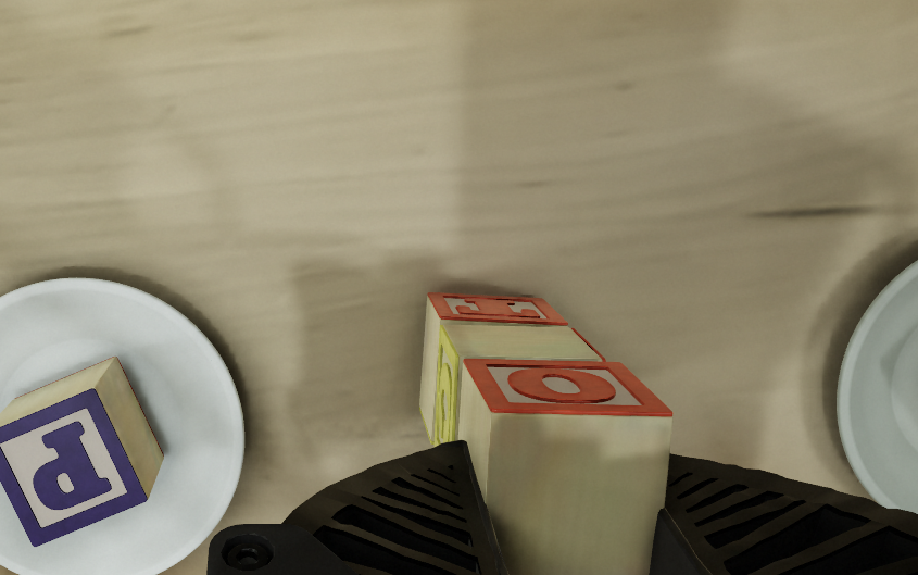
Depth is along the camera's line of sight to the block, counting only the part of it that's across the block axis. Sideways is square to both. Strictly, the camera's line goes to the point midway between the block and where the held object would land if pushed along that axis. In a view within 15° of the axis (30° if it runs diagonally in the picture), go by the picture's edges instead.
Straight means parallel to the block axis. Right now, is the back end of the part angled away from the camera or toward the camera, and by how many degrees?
Away from the camera, 2 degrees
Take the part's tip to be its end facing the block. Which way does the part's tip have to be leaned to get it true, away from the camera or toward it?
Away
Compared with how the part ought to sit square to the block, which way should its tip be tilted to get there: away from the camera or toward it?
Away from the camera
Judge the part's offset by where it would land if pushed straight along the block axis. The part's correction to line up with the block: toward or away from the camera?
Away
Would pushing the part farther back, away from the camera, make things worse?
No
